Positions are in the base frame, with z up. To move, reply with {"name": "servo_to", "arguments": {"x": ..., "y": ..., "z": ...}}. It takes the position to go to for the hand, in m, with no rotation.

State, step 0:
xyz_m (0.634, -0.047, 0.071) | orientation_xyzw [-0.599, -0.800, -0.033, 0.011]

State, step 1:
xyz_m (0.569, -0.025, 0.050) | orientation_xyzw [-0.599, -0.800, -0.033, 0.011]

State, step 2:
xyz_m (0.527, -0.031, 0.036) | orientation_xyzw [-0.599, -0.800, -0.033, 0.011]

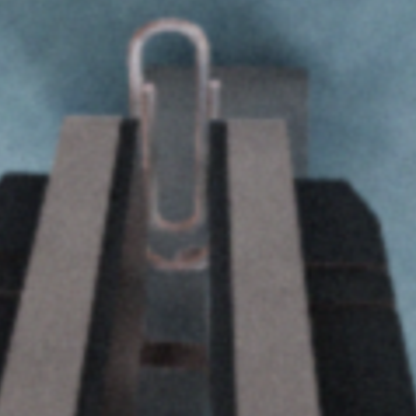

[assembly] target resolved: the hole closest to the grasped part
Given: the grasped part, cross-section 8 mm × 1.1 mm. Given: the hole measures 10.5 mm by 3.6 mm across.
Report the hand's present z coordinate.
0.036

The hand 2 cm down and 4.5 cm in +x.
{"name": "servo_to", "arguments": {"x": 0.572, "y": -0.031, "z": 0.016}}
